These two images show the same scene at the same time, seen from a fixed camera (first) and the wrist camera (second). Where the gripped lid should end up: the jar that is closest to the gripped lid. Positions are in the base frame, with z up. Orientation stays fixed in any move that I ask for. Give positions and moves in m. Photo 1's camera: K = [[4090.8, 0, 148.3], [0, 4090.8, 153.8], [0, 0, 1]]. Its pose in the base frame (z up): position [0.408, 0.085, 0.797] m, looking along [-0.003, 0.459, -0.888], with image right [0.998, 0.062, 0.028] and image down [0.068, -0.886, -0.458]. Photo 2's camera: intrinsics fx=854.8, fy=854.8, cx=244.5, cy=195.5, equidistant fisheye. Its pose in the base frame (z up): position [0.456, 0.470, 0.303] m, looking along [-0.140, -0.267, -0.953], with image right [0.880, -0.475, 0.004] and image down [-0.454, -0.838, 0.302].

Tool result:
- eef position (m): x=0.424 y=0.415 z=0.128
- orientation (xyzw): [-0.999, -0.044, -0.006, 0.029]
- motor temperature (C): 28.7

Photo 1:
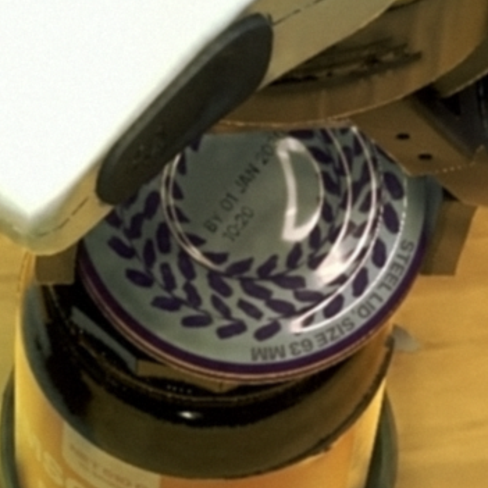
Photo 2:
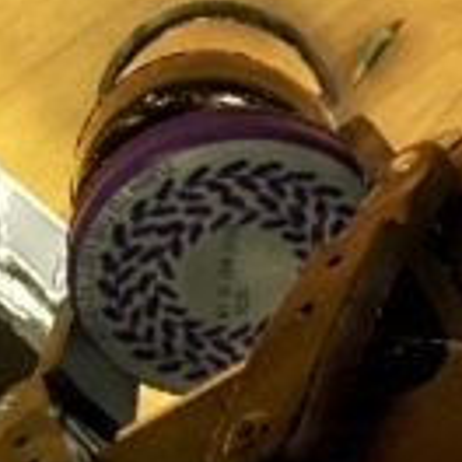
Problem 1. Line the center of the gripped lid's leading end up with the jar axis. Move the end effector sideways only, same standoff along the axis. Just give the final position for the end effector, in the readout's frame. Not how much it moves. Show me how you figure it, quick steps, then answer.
Now at x=0.424 y=0.415 z=0.128
Move by x=-0.006 y=0.001 z=0.000
x: 0.424 - 0.006 = 0.418
y: 0.415 + 0.001 = 0.416
z: 0.128 + 0.000 = 0.128
=> x=0.418 y=0.416 z=0.128

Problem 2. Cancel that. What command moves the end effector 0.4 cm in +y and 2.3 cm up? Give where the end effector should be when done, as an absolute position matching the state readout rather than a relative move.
x=0.424 y=0.419 z=0.151
